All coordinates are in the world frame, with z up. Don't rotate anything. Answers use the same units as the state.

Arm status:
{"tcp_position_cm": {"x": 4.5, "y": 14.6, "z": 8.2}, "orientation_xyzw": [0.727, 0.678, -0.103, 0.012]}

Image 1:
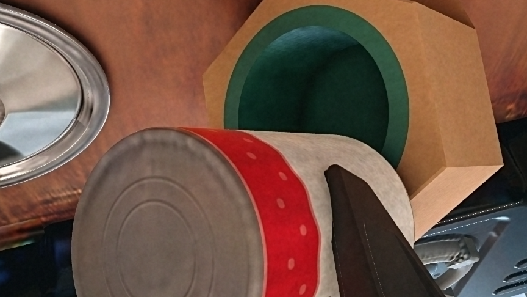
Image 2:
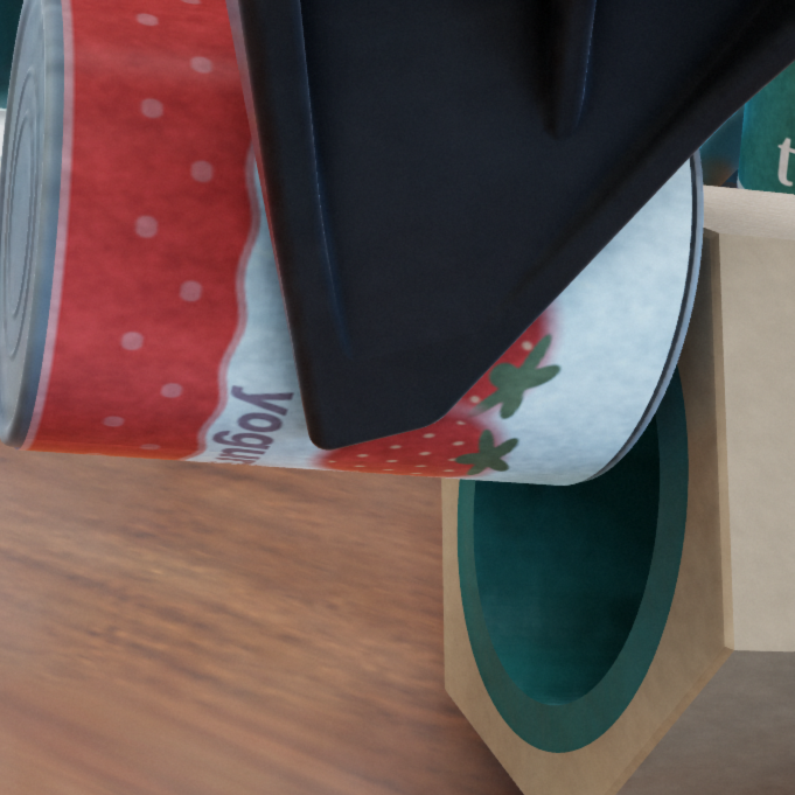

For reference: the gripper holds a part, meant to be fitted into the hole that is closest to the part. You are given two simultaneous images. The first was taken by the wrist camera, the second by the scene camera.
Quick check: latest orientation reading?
[0.727, 0.678, -0.103, 0.012]
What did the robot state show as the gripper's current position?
{"x": 4.5, "y": 14.6, "z": 8.2}
